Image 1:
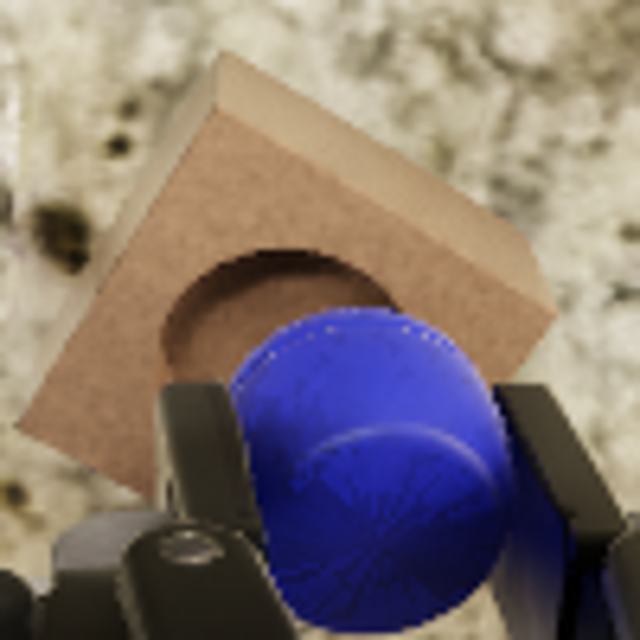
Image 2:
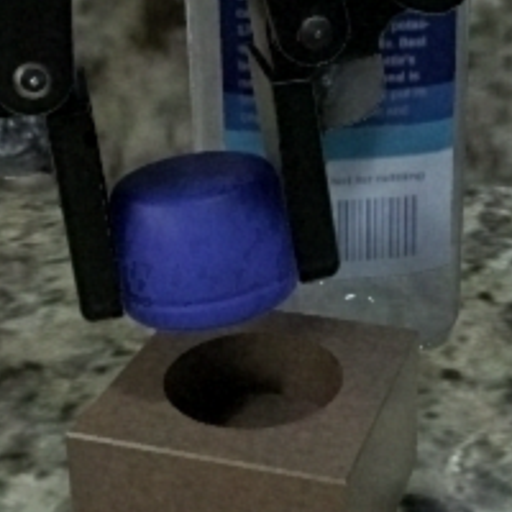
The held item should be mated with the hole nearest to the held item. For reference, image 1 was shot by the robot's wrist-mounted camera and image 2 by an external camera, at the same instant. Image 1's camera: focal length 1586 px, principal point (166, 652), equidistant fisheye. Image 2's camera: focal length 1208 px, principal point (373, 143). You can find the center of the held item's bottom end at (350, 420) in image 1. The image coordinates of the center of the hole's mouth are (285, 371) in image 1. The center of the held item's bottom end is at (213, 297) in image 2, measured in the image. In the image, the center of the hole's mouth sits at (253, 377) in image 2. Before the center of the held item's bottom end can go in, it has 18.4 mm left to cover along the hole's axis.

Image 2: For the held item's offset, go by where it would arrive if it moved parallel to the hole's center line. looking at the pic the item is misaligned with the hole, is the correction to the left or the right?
to the right
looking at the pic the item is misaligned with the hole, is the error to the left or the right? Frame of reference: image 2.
to the left
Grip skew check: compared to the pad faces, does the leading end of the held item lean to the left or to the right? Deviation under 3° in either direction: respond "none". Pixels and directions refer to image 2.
none
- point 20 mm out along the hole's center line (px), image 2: (250, 278)
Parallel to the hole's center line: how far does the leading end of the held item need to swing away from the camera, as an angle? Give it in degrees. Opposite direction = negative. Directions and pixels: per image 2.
4
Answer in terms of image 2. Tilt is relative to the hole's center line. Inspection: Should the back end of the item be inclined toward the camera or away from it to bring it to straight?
The back end should be inclined 4° toward the camera.
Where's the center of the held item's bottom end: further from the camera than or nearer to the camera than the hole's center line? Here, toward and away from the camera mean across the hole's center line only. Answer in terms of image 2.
nearer
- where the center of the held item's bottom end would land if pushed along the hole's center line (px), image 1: (343, 355)
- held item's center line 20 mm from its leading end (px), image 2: (196, 188)
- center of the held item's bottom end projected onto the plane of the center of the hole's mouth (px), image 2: (217, 389)
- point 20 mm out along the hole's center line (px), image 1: (287, 444)
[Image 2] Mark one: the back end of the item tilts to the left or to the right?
left
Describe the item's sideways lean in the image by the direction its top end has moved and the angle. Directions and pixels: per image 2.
Left, 6°
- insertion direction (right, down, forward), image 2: [-0.01, 0.93, 0.36]
